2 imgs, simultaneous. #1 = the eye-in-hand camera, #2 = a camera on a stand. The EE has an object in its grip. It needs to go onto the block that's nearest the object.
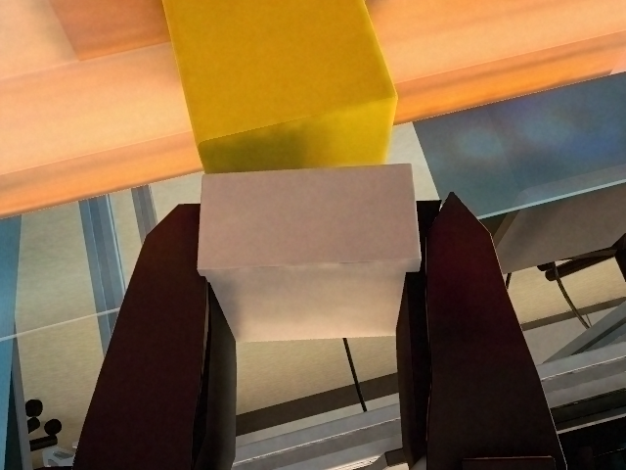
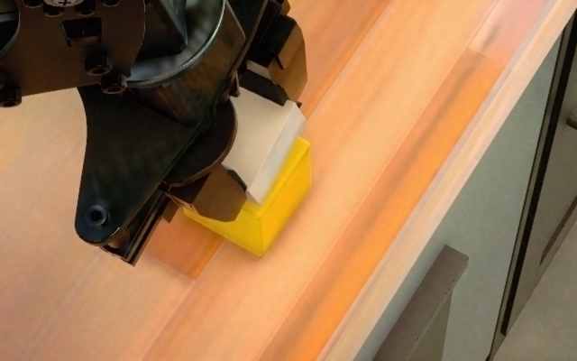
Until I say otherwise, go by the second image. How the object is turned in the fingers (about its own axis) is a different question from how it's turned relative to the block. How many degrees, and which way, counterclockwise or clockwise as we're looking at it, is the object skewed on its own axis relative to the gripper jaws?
2 degrees counterclockwise

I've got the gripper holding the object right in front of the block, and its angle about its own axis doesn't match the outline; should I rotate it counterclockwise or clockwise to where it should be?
Rotate it 3° clockwise.

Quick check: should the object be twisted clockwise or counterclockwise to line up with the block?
clockwise

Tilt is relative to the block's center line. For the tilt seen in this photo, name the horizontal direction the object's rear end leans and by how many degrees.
Left, 13°

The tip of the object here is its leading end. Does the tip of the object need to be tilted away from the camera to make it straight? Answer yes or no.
no

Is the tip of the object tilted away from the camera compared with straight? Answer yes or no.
yes
